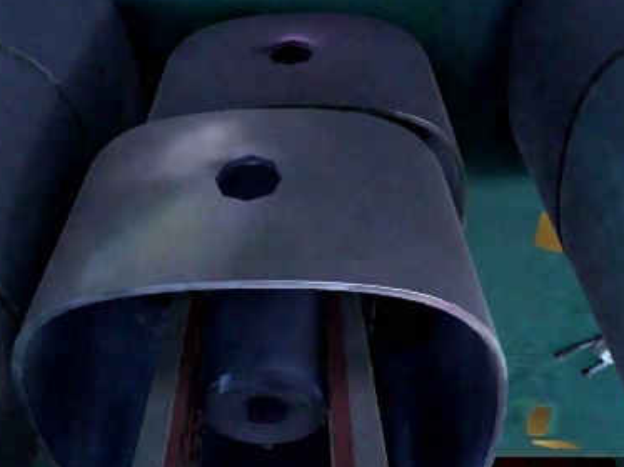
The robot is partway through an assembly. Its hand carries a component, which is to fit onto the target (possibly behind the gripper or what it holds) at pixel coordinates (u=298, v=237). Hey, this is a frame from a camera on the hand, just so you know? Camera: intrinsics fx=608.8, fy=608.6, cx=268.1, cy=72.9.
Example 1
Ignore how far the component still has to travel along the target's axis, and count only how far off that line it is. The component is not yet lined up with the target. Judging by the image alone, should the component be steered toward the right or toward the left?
Toward the right
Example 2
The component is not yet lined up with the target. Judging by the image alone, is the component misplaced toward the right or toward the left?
Toward the left
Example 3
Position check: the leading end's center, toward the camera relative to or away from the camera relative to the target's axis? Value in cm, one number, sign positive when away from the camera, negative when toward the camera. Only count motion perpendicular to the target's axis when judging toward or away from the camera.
-0.56
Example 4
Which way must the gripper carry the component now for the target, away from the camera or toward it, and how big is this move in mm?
Away from the camera, 5.6 mm.
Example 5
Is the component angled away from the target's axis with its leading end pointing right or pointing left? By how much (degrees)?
Left, 0.8 degrees
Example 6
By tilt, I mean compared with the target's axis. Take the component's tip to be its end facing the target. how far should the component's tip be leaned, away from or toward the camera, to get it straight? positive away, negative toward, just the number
-1.9°
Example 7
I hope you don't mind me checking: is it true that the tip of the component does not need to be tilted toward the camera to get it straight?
No
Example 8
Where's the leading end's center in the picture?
(269, 248)
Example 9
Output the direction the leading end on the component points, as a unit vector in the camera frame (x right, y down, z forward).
[0.03, -0.53, 0.84]
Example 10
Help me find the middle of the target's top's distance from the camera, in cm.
15.7 cm
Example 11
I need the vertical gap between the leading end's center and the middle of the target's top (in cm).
0.85 cm
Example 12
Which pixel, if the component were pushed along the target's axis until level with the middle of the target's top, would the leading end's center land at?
(270, 221)
